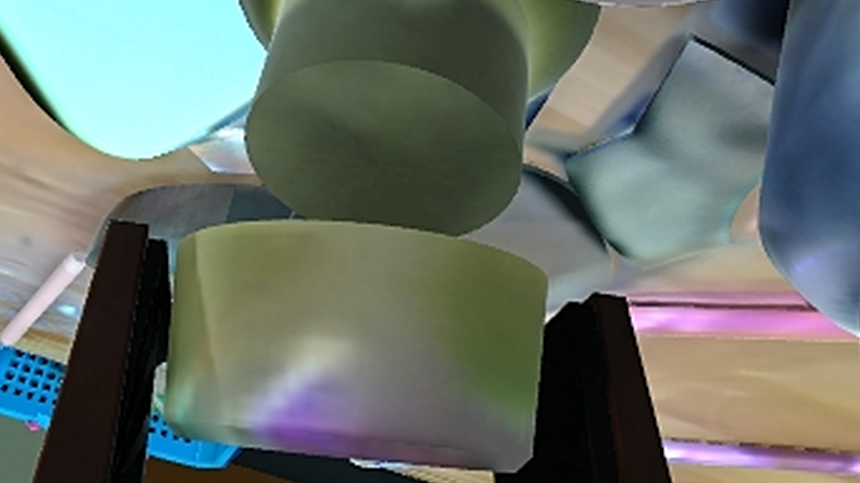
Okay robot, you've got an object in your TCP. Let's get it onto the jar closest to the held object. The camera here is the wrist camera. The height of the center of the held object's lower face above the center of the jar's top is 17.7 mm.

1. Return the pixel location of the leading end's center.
[359, 275]
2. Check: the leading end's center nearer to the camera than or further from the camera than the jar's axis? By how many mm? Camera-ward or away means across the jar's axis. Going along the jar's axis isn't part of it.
0.0 mm
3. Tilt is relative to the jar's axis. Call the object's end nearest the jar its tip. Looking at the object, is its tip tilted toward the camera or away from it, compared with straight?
toward
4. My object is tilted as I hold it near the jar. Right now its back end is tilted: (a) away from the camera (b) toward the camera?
a
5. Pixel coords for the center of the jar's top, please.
[381, 166]
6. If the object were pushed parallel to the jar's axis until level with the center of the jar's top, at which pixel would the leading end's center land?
[379, 166]
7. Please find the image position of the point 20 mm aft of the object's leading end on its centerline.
[344, 430]
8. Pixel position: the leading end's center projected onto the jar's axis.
[361, 275]
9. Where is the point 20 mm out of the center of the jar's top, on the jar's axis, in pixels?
[358, 291]
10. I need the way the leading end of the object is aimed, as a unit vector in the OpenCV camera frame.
[0.10, -0.99, 0.10]
